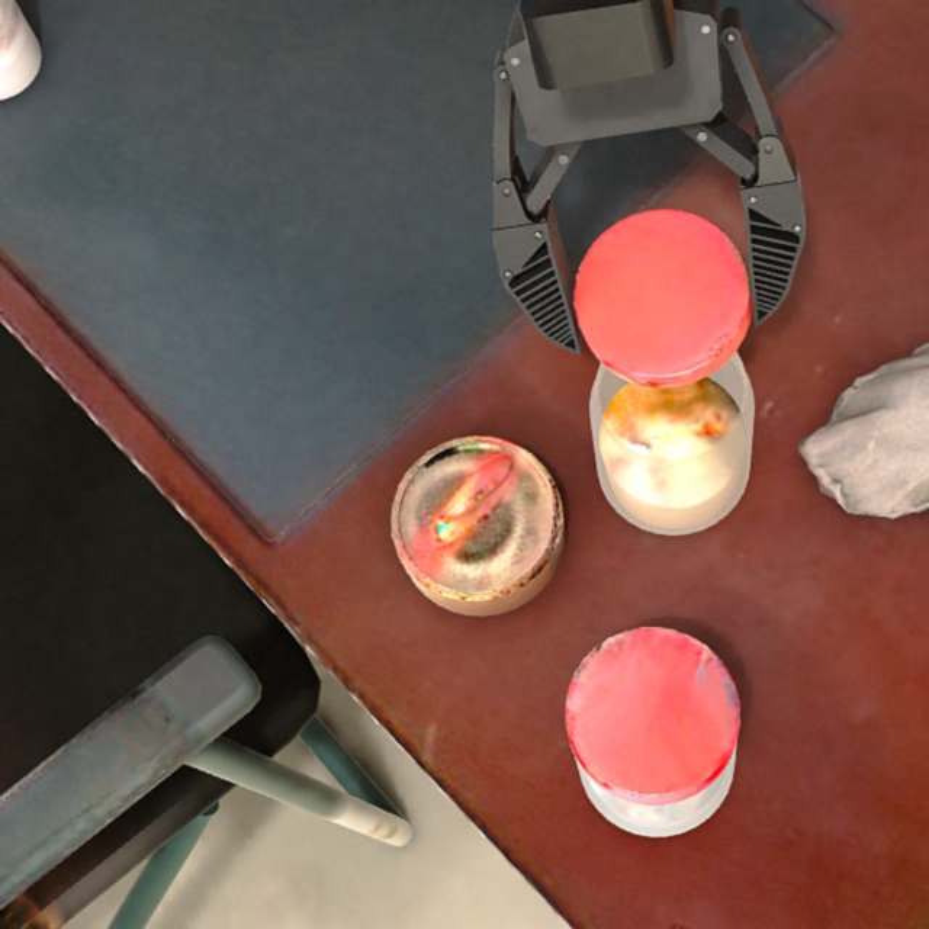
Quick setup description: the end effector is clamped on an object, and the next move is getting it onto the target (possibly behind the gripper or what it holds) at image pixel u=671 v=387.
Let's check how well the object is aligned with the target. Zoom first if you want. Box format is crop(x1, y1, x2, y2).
crop(400, 140, 860, 600)
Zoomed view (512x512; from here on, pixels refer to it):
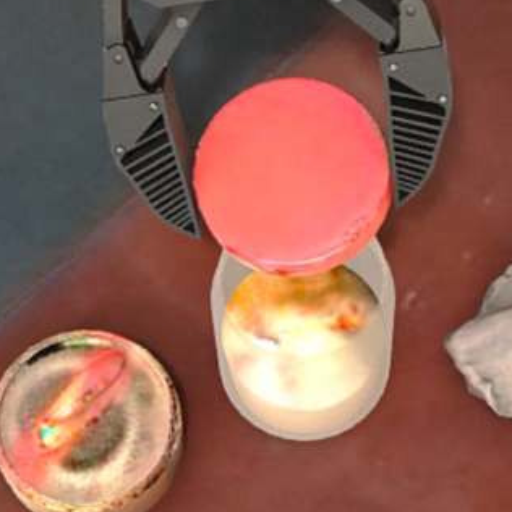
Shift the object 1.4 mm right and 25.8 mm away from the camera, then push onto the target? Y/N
No. That move goes the wrong way. Tilt the object's top 5.4° right and 6.9° away from the camera, pivoting on its leading end. Shift the object 1.4 mm right and 25.8 mm towards the camera. Then push it straight on.
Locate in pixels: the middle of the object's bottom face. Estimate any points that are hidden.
x=295, y=182
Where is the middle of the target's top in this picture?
x=301, y=276
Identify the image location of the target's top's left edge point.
x=216, y=279
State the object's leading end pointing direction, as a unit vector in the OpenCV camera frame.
[0.19, 0.19, 0.96]
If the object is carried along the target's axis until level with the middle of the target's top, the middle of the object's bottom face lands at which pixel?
x=296, y=213
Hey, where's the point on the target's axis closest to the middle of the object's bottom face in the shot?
x=301, y=246
